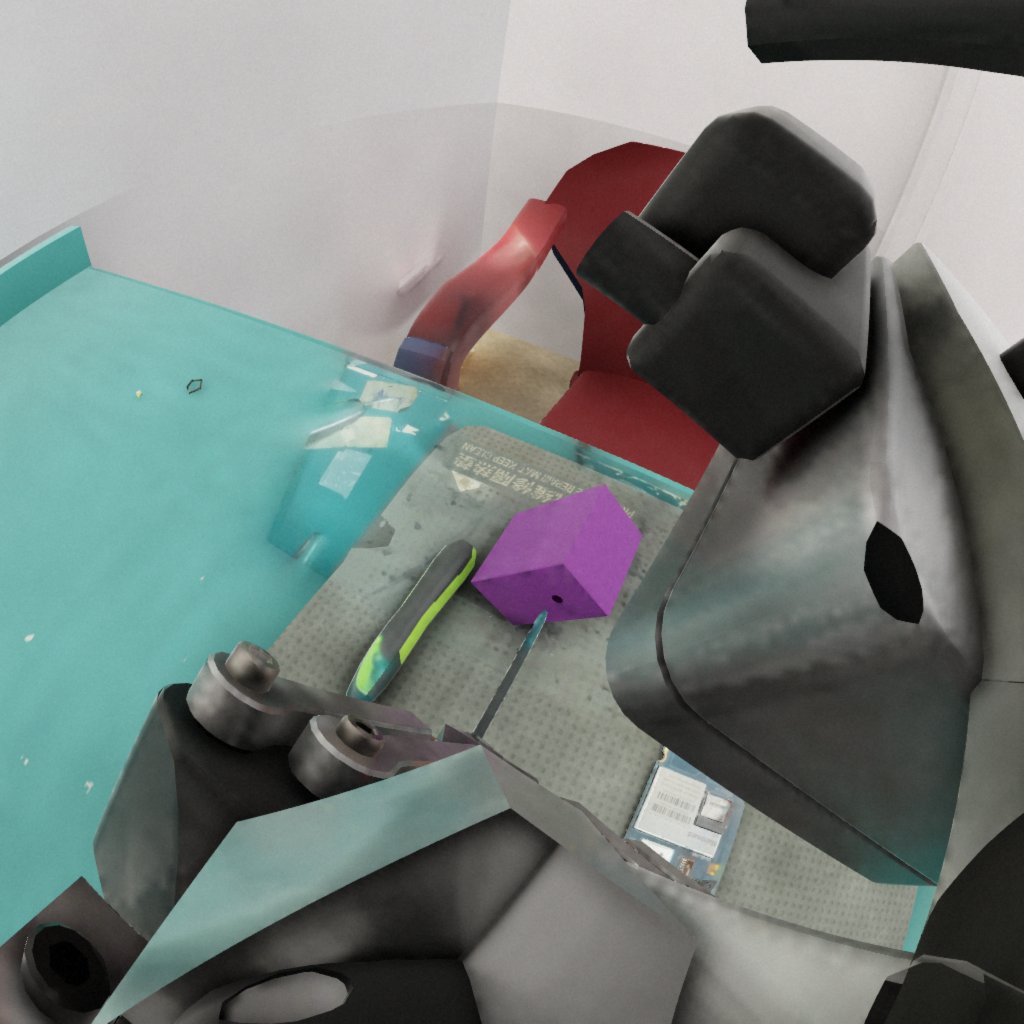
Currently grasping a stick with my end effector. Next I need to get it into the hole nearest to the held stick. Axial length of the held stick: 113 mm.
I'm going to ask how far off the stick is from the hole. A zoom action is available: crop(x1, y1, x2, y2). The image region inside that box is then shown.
crop(480, 590, 580, 690)
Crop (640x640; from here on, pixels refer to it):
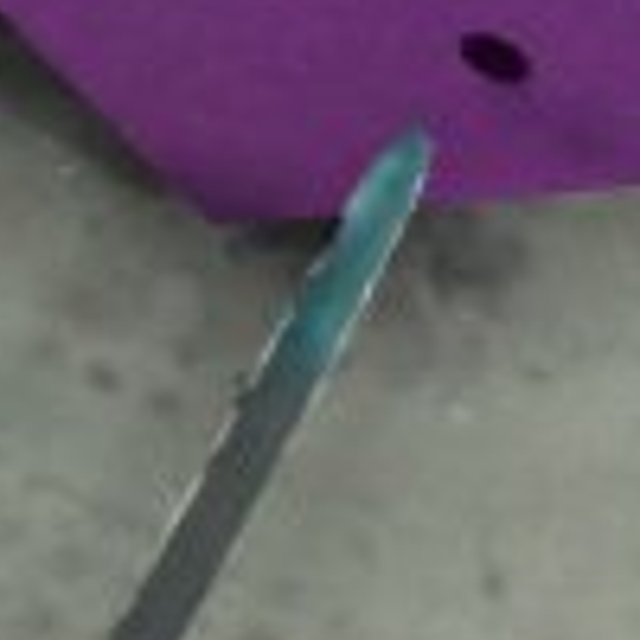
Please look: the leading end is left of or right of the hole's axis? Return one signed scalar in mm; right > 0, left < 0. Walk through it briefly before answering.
Leading end at [416, 139], hole at [494, 58]
Gap along the axis ≈ 6.5 mm
Pushed straight in, it lands at [458, 59]
Its miss has a component of 31.3 px left
Scale that way ≈ 16.08 px/mm
Offset = 31.3 / 16.08 = 1.9 mm
Answer: -1.9
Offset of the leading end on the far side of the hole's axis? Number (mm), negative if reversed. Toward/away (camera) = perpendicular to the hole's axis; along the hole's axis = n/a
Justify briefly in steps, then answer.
Leading end at [416, 139], hole at [494, 58]
Gap along the axis ≈ 6.5 mm
Pushed straight in, it lands at [458, 59]
Its miss has a component of 17.3 px away from the camera
Scale that way ≈ 8.23 px/mm
Offset = 17.3 / 8.23 = 2.1 mm
Answer: 2.1
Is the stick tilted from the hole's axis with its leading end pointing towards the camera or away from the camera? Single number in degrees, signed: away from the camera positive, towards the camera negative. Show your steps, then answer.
Leading end at [416, 139]
30 mm back along its center line: [219, 507]
If it were straight, that would be at [197, 542]
The difference has a component of 33.4 px towards the camera
At about 6.36 px/mm, that's 33.4 / 6.36 = 5.3 mm
Its back end leans asin(5.3 / 30) = 10° that way, so its leading end points away from the camera
Answer: 10
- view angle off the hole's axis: 59°
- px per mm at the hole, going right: 16.1
